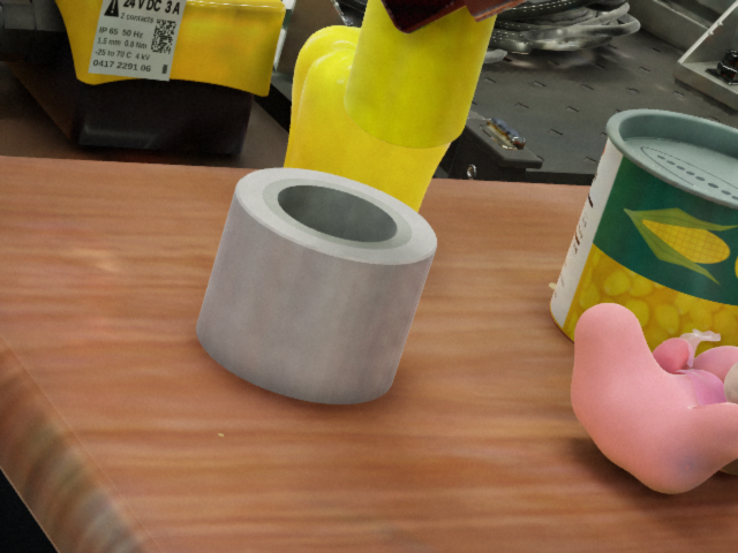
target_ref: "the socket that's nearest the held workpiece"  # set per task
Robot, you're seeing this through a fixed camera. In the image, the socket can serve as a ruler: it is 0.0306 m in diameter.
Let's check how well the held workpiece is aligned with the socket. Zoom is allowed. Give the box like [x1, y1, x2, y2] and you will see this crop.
[150, 20, 570, 440]
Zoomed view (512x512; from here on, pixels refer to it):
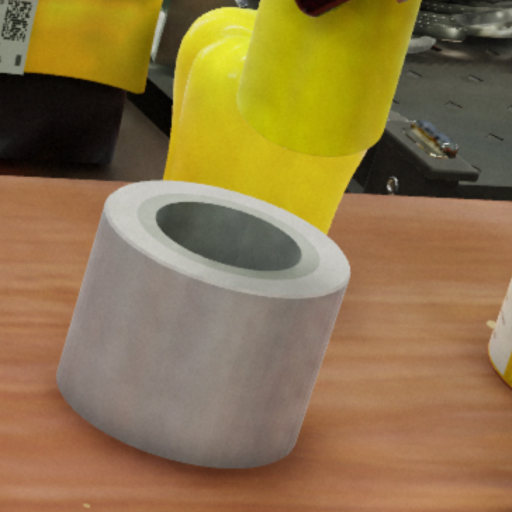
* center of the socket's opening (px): (228, 235)
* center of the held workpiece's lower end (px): (310, 112)
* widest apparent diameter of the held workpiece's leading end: 151 px
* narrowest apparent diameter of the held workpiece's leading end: 85 px
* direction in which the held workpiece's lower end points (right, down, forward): [-0.20, 0.76, 0.62]
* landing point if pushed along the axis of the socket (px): (263, 260)

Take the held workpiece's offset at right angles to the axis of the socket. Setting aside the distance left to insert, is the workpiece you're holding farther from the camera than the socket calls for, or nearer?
Nearer

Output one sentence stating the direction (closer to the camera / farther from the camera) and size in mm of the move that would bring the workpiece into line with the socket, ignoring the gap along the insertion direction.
Move it 7.2 mm farther from the camera.

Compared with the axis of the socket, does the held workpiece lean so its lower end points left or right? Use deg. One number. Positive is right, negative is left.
2

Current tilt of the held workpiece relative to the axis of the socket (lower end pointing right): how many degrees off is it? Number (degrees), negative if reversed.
2

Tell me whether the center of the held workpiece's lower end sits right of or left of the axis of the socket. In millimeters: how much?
8.1 mm right

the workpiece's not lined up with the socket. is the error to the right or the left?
to the right

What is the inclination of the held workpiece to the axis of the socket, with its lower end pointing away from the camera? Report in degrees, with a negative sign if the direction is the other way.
15

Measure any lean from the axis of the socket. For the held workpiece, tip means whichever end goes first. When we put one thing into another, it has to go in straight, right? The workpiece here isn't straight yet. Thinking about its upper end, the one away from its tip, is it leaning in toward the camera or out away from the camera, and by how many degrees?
In toward the camera, 15 degrees.
